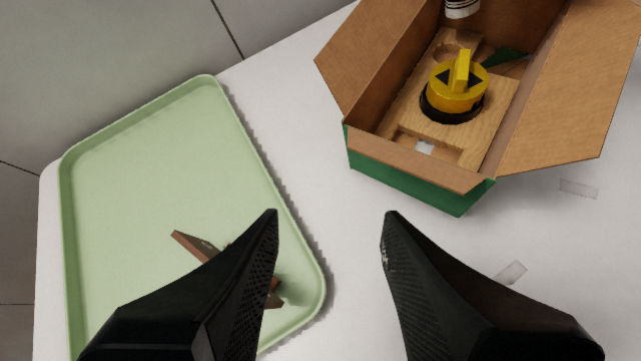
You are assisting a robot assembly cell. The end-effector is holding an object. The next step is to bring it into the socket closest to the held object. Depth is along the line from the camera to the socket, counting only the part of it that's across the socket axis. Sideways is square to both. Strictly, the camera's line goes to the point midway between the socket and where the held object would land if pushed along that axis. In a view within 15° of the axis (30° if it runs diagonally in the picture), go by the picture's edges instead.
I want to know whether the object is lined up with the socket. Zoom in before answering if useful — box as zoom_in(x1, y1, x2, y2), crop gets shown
zoom_in(390, 0, 500, 110)
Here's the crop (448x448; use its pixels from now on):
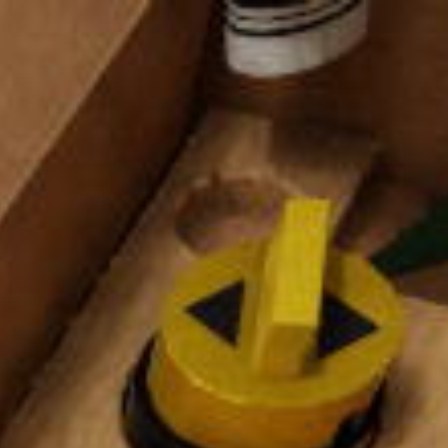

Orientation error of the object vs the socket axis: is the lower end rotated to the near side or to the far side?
Near side

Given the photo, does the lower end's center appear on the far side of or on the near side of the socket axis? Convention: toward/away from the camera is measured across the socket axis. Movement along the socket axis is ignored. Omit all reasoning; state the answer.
Far side

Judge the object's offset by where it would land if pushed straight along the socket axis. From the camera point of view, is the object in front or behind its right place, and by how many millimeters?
Behind, 18.9 mm

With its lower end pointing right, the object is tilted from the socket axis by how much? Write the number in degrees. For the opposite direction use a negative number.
14

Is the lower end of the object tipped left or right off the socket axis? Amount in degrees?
14° right
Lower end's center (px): (294, 42)
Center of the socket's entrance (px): (239, 216)
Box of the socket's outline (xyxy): [171, 171, 309, 263]
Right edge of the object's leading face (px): (366, 29)
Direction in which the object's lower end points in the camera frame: [0.35, 0.57, 0.74]
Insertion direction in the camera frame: [0.19, 0.41, 0.89]
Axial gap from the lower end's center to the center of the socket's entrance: 41.3 mm
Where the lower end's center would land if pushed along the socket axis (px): (255, 173)
